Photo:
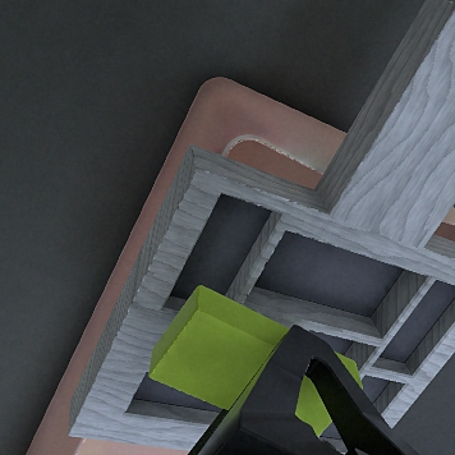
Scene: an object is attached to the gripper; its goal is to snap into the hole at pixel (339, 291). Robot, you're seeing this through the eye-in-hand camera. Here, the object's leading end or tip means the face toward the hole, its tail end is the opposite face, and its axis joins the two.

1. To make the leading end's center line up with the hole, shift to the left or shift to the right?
right
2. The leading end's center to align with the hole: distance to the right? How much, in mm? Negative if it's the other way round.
33
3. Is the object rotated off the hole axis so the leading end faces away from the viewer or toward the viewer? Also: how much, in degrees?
away, 7.4 deg
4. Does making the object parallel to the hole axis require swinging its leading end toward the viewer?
yes
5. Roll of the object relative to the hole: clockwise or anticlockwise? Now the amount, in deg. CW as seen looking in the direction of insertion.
clockwise, 6.5 deg
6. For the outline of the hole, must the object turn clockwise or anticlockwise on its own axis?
anticlockwise
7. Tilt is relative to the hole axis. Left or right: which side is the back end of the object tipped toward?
Left
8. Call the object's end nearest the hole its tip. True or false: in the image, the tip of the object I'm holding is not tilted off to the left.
True
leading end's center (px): (256,354)
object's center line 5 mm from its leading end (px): (257,365)
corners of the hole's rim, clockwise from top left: (287,229), (430,277), (382,341), (242,305)
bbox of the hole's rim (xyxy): [242, 229, 430, 341]
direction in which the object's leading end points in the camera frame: [-0.07, -0.48, 0.87]
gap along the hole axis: 20 mm
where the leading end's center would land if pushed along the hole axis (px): (244,313)
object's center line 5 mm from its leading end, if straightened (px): (259,366)
